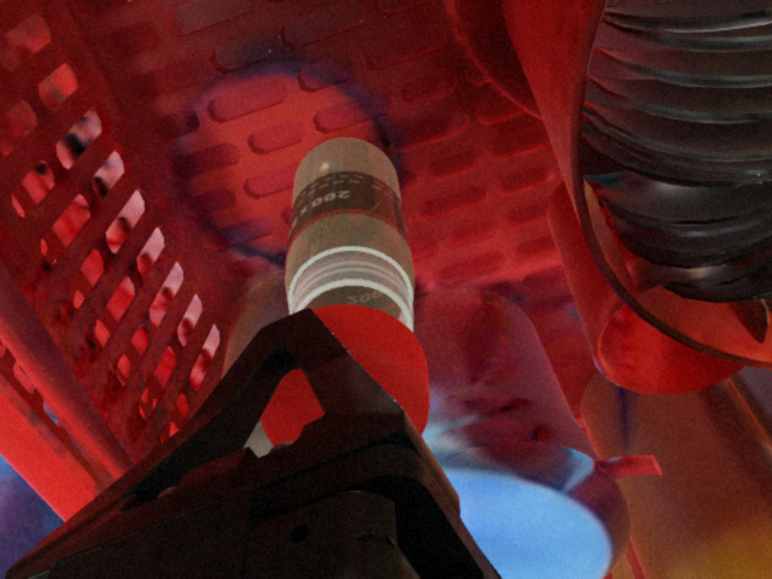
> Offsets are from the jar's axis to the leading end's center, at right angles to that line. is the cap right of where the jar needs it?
no
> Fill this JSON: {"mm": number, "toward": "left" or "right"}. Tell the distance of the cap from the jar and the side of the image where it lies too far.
{"mm": 2.3, "toward": "left"}
